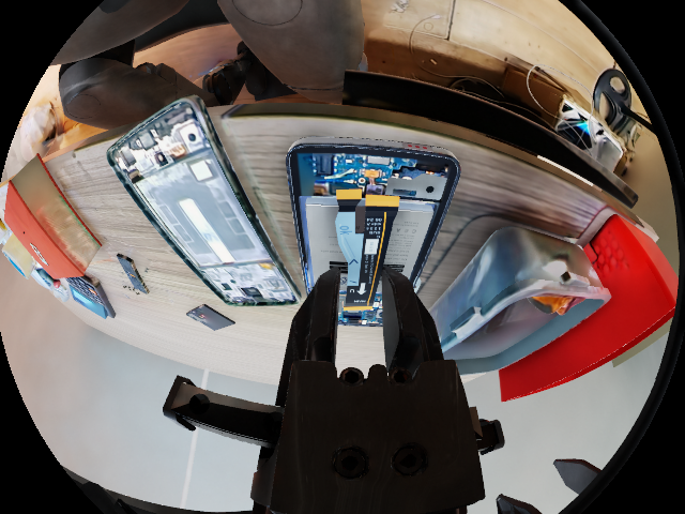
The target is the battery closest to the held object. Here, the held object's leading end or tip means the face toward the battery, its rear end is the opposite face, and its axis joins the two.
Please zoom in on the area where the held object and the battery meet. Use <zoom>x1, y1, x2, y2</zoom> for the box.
<zoom>260, 100, 510, 350</zoom>
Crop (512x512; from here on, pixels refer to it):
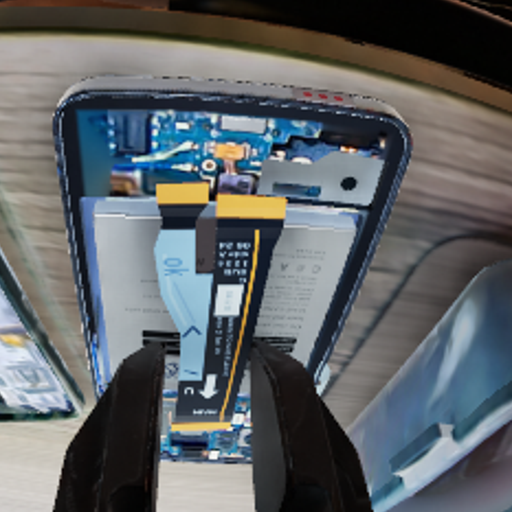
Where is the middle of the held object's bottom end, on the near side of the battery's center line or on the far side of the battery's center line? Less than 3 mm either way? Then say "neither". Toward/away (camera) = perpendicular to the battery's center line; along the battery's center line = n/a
near side
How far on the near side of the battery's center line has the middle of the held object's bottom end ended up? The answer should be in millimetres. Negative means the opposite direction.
4
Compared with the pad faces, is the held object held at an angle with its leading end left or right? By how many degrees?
Hard to tell from this view: probably between 17° left and 38° right. I'd look again from closer, or from another side.
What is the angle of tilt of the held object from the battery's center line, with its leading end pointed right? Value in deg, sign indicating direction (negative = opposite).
-1
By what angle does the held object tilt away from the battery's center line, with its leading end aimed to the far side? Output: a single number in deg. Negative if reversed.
0
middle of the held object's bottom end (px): [214, 341]
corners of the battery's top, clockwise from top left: [89, 212], [358, 227], [296, 393], [113, 386]
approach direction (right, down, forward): [0.05, -0.76, 0.65]
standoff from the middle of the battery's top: 10 mm
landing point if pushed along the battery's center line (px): [214, 310]
